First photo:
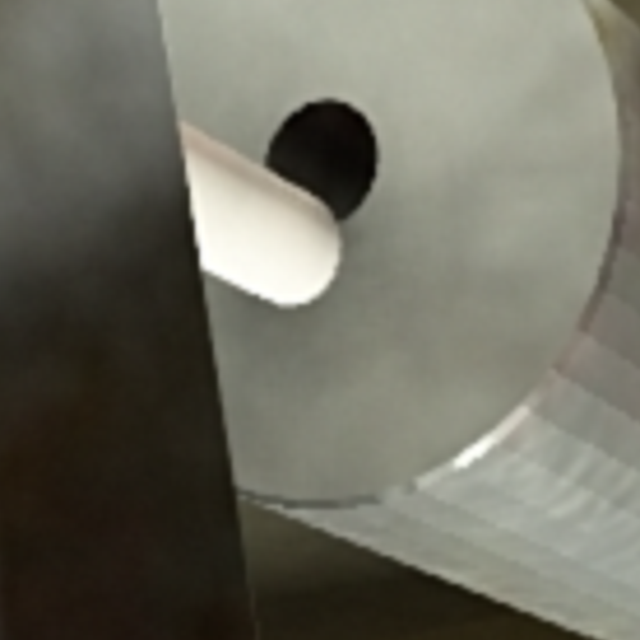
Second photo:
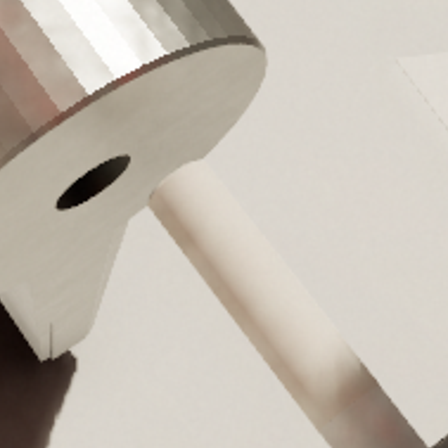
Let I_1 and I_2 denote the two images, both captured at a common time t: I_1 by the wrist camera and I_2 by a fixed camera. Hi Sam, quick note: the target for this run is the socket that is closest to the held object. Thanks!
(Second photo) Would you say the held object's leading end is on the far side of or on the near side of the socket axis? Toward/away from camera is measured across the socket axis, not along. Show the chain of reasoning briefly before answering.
The second photo: leading end at x=174, y=181, socket at x=93, y=182
The first photo: leading end at x=295, y=250, socket at x=320, y=163
Let g be the gap along the axis, d the offset away from the second photo's camera, and s the offset to the right in the second photo
s ≈ 6.3 mm
In the second photo it looks 4.2 mm out along the axis: 0.96 g + 0.27 d - 0.01 s = 4.2
In the first photo it looks -1.2 mm out along the axis: 0.57 g + 0.8 d - 0.17 s = -1.2
Solving: g = 5.6 mm, d = -4.2 mm
=> Near side

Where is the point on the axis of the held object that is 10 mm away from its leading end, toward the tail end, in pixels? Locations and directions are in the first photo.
x=210, y=205

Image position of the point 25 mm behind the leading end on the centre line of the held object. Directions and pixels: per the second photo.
x=341, y=398

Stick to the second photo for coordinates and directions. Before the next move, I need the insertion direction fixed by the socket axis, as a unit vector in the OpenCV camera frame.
[-0.57, -0.78, 0.24]

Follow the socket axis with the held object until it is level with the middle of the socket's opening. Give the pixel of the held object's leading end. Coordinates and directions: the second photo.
x=140, y=134

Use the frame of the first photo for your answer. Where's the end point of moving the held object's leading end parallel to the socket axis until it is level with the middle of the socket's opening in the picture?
x=340, y=276
